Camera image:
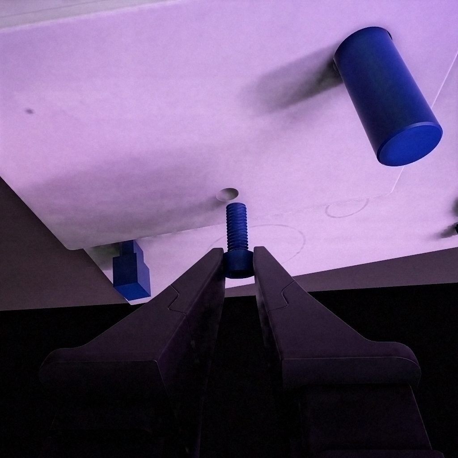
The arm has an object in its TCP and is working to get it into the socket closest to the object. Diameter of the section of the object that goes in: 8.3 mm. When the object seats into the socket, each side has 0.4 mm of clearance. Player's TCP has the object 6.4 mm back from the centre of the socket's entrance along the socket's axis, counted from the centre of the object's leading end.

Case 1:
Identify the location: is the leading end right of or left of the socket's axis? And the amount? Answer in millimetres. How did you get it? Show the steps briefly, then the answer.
Leading end at [236, 206], socket at [227, 194]
Gap along the axis ≈ 6.4 mm
Pushed straight in, it lands at [233, 193]
Its miss has a component of 6.2 px right
Scale that way ≈ 2.45 px/mm
Offset = 6.2 / 2.45 = 2.5 mm
Final answer: Right, 2.5 mm

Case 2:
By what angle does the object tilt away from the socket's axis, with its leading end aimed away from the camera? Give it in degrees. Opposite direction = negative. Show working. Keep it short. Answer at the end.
Leading end at [236, 206]
20 mm back along its center line: [238, 254]
If it were straight, that would be at [245, 250]
The difference has a component of 3.0 px away from the camera
At about 1.16 px/mm, that's 3.0 / 1.16 = 2.6 mm
Its rear end leans asin(2.6 / 20) = 7° that way, so its leading end points towards the camera
Final answer: -7

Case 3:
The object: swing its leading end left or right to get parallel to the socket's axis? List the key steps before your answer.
Leading end at [236, 206]
20 mm back along its center line: [238, 254]
If it were straight, that would be at [245, 250]
The difference has a component of 6.8 px left
At about 2.63 px/mm, that's 6.8 / 2.63 = 2.6 mm
Its rear end leans asin(2.6 / 20) = 7° that way, so its leading end points right
Final answer: Left

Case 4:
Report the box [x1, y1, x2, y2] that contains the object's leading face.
[226, 202, 246, 211]

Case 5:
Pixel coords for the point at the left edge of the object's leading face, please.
[225, 207]

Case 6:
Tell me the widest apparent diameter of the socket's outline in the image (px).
22 px

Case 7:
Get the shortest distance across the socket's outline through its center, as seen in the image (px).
12 px

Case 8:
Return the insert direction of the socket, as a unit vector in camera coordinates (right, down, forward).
[-0.16, -0.85, 0.50]

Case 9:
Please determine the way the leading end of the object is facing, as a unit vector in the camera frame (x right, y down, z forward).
[-0.04, -0.93, 0.37]
